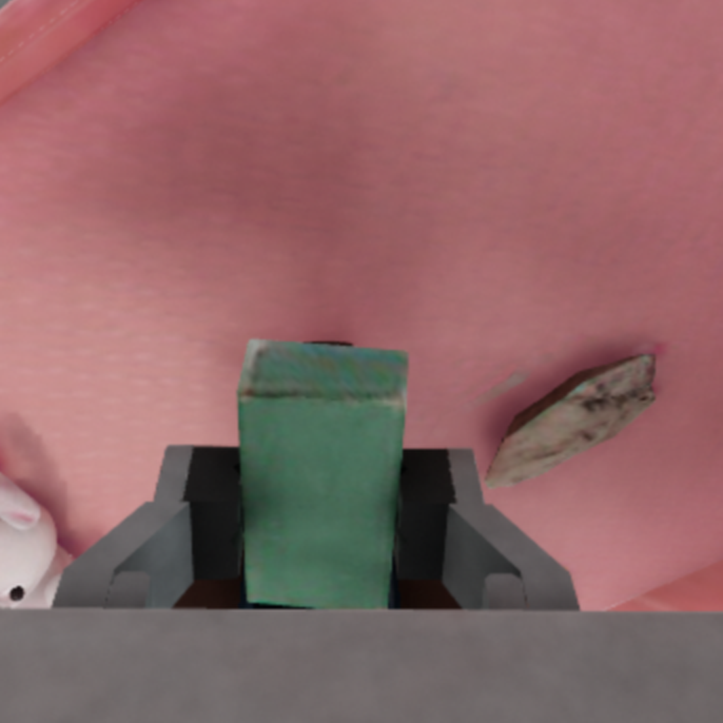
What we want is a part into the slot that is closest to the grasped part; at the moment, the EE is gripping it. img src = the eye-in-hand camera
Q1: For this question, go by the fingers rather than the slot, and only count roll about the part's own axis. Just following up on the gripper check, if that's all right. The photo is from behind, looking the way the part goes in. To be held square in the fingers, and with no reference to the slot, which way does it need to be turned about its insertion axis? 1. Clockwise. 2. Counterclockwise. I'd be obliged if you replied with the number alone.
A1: 2

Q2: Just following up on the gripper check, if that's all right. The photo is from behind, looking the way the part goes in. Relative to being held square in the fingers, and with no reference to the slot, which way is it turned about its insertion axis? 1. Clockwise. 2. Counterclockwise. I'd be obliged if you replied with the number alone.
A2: 1

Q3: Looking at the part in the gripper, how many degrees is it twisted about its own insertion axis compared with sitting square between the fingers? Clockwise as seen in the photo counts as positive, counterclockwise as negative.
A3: 5°

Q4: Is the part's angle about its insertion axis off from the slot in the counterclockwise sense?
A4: No.
